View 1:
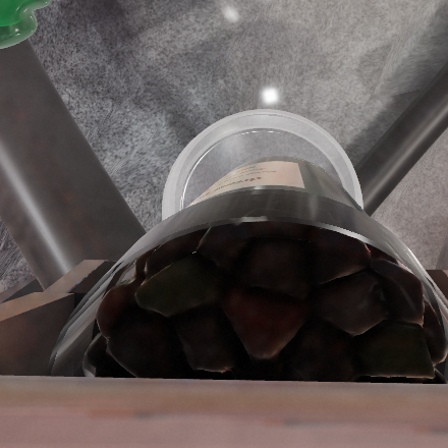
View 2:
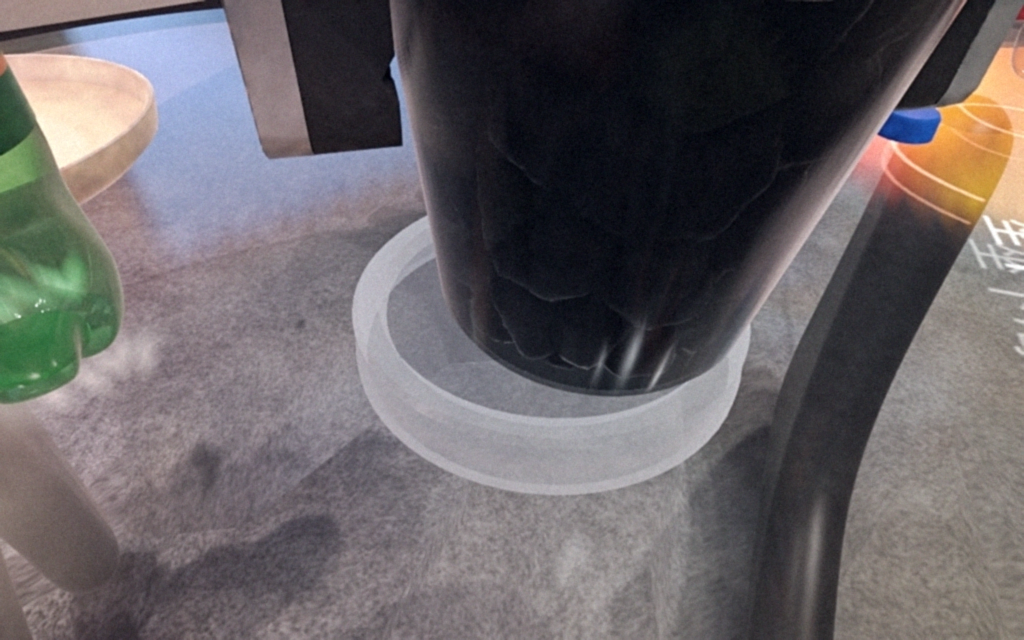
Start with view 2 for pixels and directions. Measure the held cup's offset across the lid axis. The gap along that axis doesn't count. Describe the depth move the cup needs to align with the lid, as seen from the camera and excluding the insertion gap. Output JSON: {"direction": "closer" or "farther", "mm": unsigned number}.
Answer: {"direction": "farther", "mm": 1.6}
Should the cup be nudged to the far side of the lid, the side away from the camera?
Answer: Yes
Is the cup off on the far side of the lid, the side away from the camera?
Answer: No
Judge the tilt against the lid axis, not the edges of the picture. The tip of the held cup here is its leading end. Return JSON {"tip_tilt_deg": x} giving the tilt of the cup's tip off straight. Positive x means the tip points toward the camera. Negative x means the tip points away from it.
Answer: {"tip_tilt_deg": -4}
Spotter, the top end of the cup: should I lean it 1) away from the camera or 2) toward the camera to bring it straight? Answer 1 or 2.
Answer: 1
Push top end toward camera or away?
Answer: away
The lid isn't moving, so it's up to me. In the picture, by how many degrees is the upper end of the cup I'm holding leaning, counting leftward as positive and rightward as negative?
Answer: -3°
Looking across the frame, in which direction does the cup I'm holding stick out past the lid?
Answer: To the right.
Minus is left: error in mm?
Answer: 7.0 mm
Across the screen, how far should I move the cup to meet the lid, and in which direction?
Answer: 7.0 mm to the left
